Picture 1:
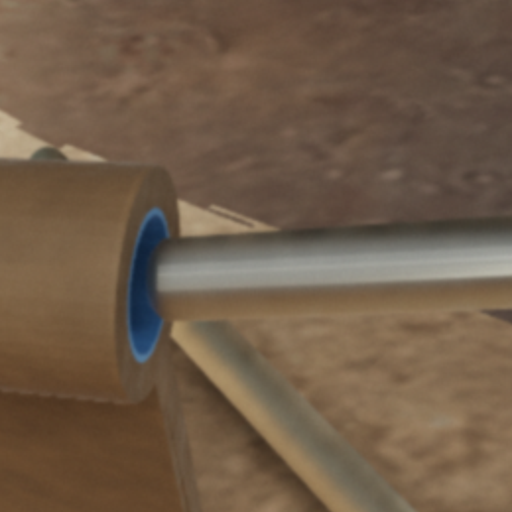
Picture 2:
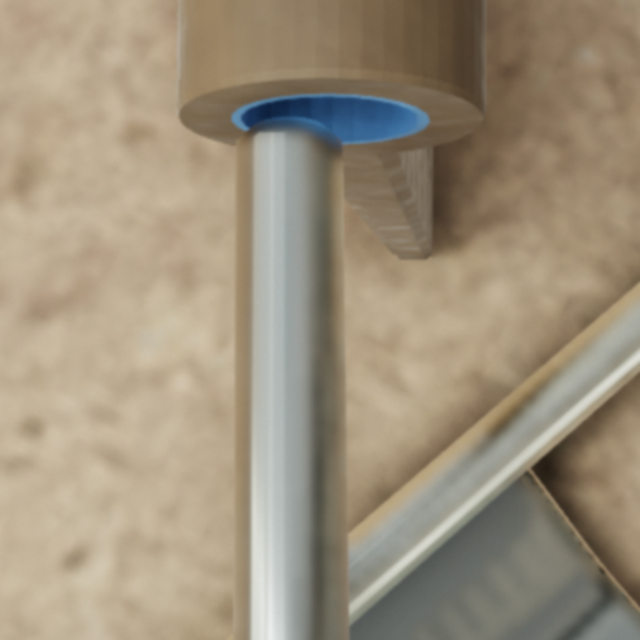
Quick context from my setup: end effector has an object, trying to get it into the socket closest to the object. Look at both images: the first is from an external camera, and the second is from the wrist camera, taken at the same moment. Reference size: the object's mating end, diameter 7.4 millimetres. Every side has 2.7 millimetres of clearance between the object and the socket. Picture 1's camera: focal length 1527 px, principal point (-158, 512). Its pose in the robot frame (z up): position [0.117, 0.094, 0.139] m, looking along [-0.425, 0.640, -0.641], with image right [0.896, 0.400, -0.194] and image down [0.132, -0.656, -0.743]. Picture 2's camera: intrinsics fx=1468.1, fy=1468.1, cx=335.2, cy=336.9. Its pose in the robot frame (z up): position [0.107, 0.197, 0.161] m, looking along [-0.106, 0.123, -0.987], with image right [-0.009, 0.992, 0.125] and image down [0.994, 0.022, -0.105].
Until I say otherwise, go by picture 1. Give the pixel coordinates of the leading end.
(155, 280)
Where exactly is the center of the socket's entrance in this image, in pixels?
(149, 285)
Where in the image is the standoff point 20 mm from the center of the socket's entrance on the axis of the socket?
(375, 301)
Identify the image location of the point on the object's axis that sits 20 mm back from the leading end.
(389, 268)
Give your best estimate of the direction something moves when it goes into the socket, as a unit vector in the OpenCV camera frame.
[-0.90, -0.13, 0.42]
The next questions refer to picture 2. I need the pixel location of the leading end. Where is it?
(289, 131)
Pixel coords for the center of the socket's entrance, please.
(330, 120)
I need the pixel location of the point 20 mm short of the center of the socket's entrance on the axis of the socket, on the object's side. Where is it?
(328, 400)
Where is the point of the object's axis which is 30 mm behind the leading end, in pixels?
(291, 569)
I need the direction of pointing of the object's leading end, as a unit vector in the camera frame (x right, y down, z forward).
[-0.01, -0.97, 0.24]
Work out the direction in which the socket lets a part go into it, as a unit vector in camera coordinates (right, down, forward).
[0.01, -0.99, 0.11]
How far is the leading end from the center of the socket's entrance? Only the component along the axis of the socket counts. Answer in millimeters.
2 mm
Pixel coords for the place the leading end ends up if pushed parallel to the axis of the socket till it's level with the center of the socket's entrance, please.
(289, 108)
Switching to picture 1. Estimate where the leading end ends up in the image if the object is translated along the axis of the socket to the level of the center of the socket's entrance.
(137, 279)
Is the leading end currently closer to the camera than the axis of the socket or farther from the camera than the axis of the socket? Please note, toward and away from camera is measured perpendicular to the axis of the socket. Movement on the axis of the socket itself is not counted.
Closer
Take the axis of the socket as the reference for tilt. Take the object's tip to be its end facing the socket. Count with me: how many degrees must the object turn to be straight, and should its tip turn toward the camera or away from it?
4 degrees, toward the camera.
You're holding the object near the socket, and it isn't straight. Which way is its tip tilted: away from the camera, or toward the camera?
away
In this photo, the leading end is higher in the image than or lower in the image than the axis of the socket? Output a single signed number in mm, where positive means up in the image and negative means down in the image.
1
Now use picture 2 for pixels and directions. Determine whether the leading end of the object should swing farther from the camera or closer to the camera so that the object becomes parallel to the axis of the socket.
Closer
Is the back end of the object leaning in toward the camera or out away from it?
toward
